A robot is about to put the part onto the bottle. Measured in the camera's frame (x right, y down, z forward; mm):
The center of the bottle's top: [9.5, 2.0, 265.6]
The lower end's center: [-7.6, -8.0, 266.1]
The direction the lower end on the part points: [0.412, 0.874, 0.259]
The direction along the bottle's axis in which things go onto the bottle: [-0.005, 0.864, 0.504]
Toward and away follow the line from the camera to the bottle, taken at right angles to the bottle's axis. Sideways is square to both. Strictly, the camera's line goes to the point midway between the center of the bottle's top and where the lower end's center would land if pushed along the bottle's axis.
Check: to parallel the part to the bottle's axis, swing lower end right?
no
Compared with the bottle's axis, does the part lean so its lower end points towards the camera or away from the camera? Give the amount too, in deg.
14° towards
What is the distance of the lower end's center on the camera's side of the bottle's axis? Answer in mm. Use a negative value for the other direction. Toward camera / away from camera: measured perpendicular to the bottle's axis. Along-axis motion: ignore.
-5.3
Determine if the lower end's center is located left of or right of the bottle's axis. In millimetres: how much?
17.2 mm left
